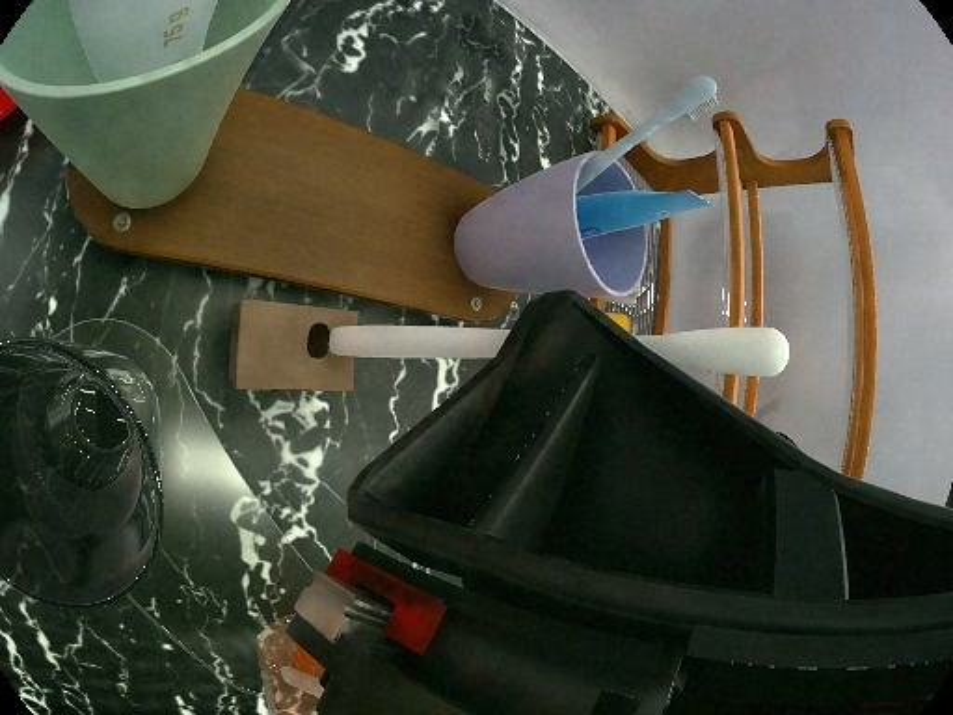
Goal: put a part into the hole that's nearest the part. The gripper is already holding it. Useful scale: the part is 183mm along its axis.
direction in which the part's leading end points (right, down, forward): [-0.80, -0.04, 0.60]
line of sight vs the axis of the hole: 17.6°
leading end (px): (331, 340)
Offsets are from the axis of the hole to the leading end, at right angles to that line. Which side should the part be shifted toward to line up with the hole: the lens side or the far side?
the lens side
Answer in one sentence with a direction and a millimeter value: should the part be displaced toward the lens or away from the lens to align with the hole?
It should be displaced 6.7 mm toward the lens.
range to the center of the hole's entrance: 19.5 cm
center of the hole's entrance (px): (318, 340)
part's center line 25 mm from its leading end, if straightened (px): (350, 342)
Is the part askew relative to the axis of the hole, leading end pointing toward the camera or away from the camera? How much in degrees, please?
12.0° toward
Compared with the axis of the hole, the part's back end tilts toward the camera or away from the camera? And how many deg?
12.0° away
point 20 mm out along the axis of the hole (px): (332, 341)
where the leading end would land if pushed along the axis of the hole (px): (331, 340)
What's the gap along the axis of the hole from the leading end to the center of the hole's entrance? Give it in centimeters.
Unclear at this size: about 0.00 to 1.10 cm. A closer look would help.
